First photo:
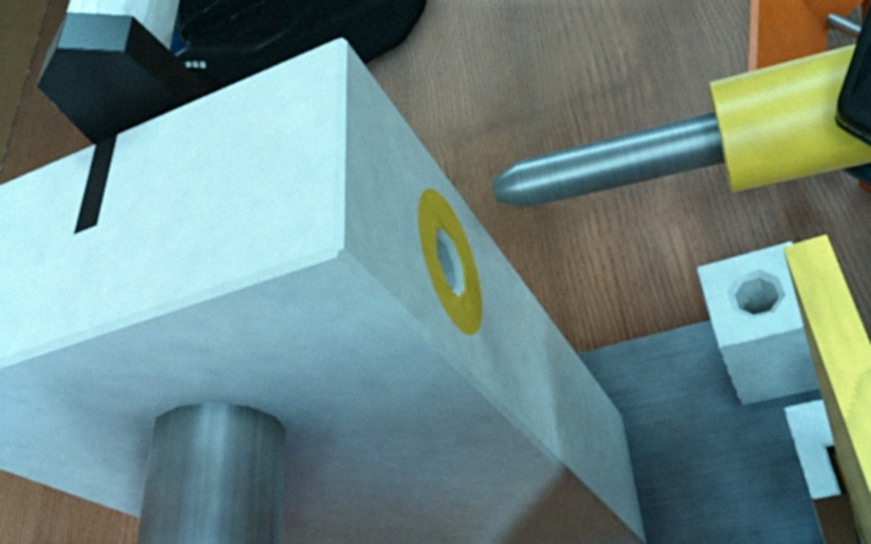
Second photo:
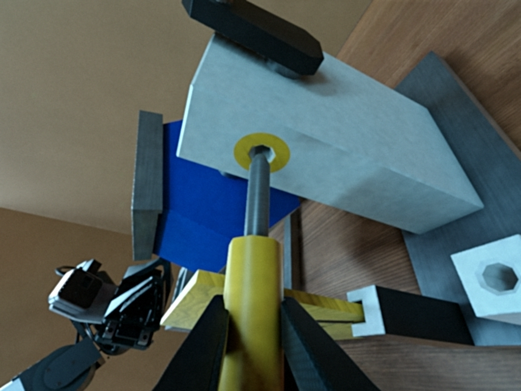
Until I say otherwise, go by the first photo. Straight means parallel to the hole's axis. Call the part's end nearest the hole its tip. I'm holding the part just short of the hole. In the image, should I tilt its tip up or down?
Down

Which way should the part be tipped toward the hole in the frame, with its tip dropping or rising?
dropping

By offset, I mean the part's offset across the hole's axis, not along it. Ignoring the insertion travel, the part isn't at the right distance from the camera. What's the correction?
Bring it closer to the camera.

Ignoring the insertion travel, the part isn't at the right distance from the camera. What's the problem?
It's too far from the camera.

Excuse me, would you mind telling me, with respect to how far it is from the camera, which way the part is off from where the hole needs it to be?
Too far from the camera

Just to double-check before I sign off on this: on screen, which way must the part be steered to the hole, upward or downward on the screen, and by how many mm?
Downward, 9.0 mm
